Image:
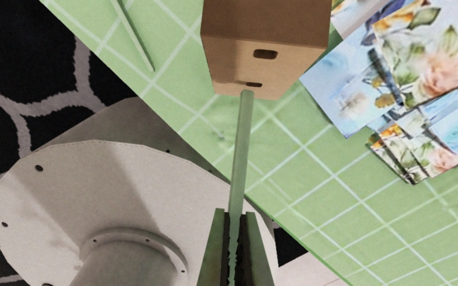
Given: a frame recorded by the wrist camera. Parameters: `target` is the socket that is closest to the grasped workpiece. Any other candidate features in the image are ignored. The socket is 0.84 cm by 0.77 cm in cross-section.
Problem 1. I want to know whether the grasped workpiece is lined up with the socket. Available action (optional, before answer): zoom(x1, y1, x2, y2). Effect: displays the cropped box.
zoom(210, 60, 310, 160)
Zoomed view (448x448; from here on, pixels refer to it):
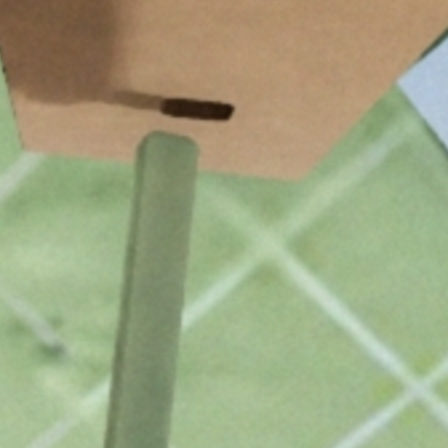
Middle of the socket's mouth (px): (196, 109)
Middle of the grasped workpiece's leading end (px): (167, 141)
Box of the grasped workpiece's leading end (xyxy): [132, 124, 204, 157]
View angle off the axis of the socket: 73.6 degrees
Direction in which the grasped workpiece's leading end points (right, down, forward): [0.11, -0.97, 0.22]
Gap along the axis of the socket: 4.4 mm
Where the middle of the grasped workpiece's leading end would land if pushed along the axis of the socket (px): (171, 103)

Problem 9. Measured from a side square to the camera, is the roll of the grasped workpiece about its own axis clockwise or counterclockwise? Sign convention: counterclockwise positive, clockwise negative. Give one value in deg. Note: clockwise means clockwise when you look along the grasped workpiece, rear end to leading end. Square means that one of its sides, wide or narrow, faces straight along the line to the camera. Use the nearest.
-14.6

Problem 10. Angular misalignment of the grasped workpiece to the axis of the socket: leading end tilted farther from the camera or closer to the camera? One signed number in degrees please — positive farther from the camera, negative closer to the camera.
10.8

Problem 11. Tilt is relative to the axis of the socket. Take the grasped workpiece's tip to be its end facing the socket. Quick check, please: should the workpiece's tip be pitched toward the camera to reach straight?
Yes

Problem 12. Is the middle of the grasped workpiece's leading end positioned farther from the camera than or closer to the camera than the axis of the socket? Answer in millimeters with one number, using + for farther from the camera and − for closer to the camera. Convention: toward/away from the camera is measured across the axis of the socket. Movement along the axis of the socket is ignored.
-1.7

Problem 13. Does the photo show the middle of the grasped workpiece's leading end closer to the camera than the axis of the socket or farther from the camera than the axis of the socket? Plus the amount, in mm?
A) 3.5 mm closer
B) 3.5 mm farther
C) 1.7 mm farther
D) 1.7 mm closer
D

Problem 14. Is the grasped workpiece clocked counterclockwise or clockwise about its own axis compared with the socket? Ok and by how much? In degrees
11.6 degrees clockwise

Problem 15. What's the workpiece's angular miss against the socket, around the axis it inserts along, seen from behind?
11.6 degrees clockwise

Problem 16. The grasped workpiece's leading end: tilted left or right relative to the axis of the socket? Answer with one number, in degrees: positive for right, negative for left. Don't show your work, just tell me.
-0.3
